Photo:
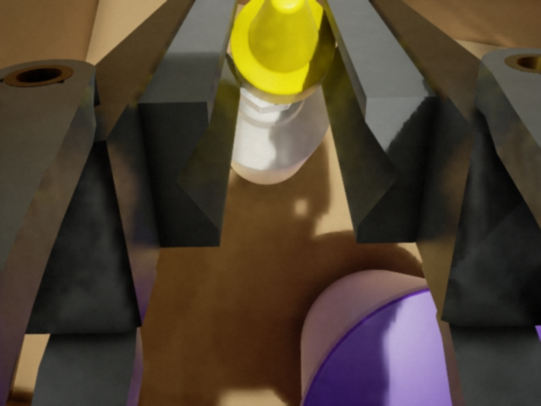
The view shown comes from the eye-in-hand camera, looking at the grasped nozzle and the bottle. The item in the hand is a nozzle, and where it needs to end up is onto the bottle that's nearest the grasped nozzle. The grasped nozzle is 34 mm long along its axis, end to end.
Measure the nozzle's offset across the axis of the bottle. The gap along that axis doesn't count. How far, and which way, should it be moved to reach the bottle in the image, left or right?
2.7 mm left
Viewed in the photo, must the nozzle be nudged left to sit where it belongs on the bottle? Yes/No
Yes
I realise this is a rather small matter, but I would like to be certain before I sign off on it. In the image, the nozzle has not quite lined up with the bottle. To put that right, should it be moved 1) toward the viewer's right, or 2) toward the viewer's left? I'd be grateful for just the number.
2
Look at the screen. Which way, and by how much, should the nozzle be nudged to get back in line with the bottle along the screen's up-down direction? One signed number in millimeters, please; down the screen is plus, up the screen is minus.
+2.8 mm
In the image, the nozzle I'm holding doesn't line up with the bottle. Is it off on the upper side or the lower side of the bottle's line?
upper
